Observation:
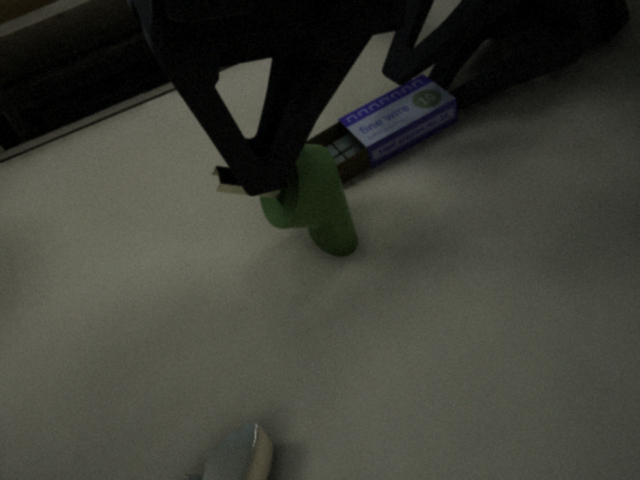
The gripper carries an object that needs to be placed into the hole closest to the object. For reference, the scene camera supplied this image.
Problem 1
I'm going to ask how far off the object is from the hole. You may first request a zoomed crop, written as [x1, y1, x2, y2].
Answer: [200, 110, 330, 240]
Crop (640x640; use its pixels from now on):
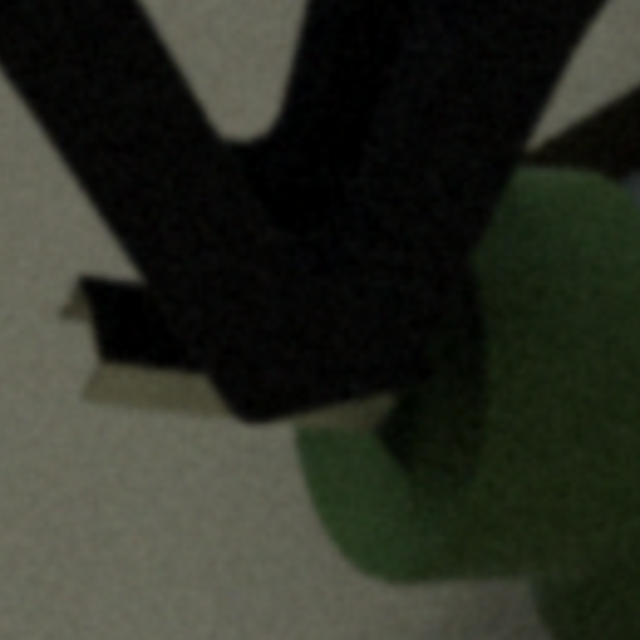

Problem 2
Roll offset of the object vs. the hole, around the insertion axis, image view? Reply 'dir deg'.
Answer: cw 17

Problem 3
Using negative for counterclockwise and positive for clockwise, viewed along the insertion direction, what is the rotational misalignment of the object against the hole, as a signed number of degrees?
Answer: +17°

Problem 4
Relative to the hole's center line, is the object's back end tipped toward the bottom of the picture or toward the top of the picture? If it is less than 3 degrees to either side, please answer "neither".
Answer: Up

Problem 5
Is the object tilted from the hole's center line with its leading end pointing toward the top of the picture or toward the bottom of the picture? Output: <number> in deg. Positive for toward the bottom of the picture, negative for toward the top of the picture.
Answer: +6

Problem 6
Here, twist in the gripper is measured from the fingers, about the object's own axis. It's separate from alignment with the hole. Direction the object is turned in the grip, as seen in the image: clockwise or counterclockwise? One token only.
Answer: clockwise

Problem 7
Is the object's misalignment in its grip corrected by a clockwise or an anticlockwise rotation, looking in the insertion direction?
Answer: Anticlockwise

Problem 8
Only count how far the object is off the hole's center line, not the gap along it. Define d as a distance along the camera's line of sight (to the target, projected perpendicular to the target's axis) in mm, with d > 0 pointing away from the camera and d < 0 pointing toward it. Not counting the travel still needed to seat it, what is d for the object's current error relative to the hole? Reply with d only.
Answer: -2.9

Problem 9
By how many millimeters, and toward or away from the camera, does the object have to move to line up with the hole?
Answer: 2.9 mm away from the camera.

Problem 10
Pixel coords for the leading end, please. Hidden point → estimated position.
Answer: [372, 373]

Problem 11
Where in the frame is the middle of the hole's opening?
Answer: [383, 375]

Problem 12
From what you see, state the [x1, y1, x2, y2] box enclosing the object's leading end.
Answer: [346, 312, 398, 434]

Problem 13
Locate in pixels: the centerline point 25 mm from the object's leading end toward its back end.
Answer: [80, 338]

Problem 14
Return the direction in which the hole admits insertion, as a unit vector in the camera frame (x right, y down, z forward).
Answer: [0.84, -0.05, 0.53]

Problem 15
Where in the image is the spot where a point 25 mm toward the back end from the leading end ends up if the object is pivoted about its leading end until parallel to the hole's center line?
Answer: [80, 373]

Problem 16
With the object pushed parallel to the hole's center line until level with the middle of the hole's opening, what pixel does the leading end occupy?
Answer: [400, 373]

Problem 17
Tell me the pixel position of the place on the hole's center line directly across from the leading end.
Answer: [354, 375]
